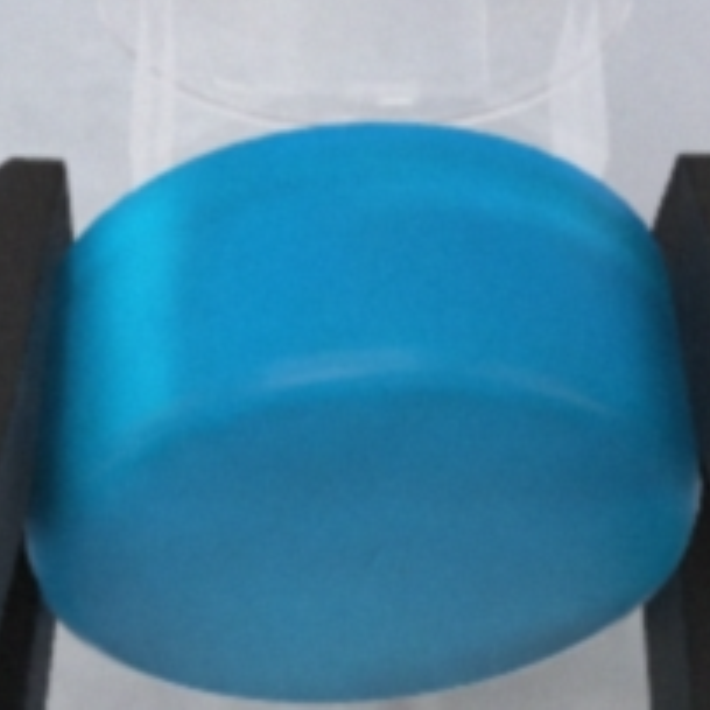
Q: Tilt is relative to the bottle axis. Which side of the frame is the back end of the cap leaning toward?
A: Right
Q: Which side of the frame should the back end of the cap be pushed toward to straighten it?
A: Left
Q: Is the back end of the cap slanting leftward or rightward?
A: It slants rightward.
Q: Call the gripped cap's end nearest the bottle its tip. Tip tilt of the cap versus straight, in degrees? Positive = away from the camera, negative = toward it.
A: +13°
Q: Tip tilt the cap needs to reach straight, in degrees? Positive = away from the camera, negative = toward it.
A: -13°
